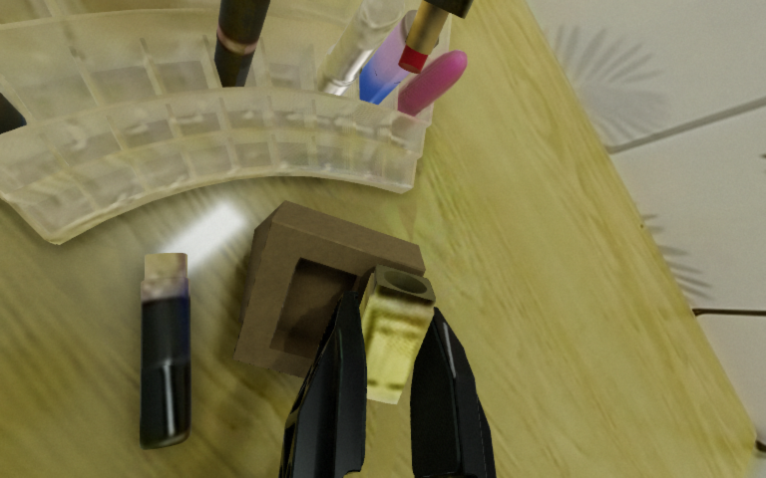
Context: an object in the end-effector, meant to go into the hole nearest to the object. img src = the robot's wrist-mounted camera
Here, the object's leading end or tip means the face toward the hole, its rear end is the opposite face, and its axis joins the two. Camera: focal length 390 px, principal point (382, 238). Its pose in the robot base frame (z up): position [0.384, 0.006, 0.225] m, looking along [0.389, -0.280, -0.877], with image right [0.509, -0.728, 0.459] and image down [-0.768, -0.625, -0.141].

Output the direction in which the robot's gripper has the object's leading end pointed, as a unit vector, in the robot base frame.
[0.57, -0.05, -0.82]
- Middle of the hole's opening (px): (313, 313)
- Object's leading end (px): (384, 317)
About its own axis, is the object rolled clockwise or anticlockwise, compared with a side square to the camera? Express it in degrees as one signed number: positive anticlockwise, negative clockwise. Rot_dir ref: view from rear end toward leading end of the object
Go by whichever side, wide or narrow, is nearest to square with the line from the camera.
-24
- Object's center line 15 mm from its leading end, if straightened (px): (386, 343)
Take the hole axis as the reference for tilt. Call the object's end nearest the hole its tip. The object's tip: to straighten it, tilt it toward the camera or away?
Toward, by 6°.
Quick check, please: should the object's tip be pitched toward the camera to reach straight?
Yes
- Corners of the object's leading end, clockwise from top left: (374, 262), (430, 278), (394, 369), (341, 355)
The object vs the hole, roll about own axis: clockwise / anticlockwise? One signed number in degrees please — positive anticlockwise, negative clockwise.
2
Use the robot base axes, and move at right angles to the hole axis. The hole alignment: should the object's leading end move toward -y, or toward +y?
+y
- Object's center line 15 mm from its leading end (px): (387, 339)
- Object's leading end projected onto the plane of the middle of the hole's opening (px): (384, 311)
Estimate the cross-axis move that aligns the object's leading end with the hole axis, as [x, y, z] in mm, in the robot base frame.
[-14.5, 19.4, -11.9]
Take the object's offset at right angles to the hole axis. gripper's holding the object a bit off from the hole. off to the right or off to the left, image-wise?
to the right
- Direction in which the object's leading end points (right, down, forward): [-0.05, -0.29, 0.96]
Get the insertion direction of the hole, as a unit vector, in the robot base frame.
[0.64, 0.00, -0.77]
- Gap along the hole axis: 4 mm
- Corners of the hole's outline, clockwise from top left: (298, 256), (362, 276), (327, 364), (268, 348)
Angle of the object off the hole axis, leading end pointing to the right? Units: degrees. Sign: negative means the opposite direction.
0
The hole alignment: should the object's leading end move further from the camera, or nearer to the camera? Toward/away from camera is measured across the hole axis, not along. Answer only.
Further
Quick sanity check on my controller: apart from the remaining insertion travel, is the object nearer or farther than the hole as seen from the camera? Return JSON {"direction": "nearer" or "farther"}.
{"direction": "nearer"}
